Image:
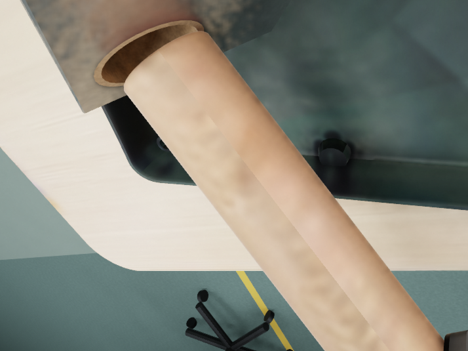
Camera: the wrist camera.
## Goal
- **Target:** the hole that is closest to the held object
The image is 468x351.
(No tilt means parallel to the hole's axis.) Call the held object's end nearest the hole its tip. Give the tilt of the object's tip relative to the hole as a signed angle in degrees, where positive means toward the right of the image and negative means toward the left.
-7°
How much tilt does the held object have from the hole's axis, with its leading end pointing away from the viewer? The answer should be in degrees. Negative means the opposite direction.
-5
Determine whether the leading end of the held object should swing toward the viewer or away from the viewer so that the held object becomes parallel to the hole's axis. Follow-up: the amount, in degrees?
Away, 5°
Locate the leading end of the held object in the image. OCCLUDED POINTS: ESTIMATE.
[166, 60]
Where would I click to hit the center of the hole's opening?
[152, 55]
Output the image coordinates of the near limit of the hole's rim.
[140, 36]
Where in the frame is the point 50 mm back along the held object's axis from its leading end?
[272, 198]
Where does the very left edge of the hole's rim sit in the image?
[104, 80]
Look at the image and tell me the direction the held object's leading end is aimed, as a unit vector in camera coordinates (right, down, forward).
[-0.61, -0.79, -0.01]
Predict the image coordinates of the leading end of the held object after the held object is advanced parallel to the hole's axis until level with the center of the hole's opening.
[160, 50]
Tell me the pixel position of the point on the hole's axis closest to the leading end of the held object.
[158, 64]
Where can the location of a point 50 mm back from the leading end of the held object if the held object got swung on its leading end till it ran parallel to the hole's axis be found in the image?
[257, 212]
